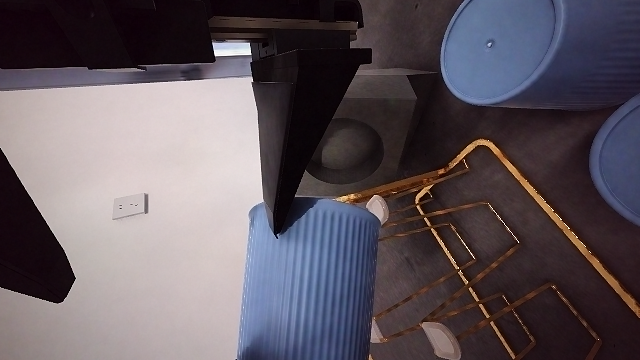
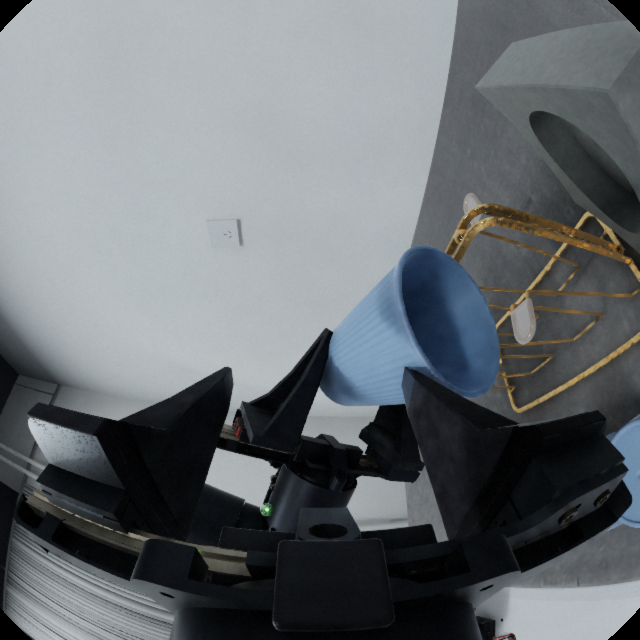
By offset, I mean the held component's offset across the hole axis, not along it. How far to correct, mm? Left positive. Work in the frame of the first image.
-19.4 mm
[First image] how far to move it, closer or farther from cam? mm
farther, 32.7 mm
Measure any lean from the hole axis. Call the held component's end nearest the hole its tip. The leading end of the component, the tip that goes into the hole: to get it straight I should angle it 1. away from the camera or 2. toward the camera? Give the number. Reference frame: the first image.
1
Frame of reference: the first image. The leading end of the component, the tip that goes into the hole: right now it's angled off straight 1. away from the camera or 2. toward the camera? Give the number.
2
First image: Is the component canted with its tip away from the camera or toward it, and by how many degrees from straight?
Tip toward the camera, 16.3°
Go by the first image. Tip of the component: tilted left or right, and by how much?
Right by 1.5°
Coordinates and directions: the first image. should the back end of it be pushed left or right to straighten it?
right
